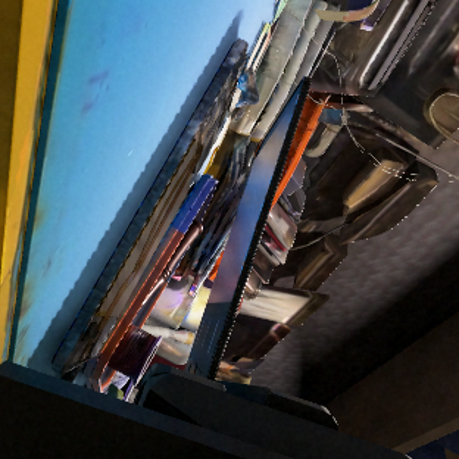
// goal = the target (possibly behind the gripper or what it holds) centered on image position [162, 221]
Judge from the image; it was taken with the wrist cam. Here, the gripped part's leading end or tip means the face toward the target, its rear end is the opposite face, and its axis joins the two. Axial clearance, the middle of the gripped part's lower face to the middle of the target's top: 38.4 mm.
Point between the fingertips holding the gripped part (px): [193, 394]
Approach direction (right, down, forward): [-0.88, -0.47, 0.03]
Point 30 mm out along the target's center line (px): [215, 250]
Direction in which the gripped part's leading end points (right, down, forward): [-0.94, -0.33, -0.03]
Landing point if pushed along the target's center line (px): [161, 222]
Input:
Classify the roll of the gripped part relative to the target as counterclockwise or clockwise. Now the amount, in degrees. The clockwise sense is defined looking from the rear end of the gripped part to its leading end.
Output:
0 degrees
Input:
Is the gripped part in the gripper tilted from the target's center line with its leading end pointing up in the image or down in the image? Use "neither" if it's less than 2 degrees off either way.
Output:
Down
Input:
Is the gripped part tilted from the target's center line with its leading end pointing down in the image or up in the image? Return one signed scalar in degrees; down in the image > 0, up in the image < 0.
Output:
9
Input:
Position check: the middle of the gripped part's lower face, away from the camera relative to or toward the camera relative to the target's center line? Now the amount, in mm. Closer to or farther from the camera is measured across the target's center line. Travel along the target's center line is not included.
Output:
Can't tell exactly from this view: probably between 6 mm toward and 17 mm away. A closer look or another angle would help.
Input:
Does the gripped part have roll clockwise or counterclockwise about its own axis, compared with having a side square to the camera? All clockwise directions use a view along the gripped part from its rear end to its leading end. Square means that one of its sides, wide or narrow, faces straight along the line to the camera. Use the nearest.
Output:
Clockwise
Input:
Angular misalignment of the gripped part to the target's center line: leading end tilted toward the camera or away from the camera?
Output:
Toward
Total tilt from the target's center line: 10 degrees
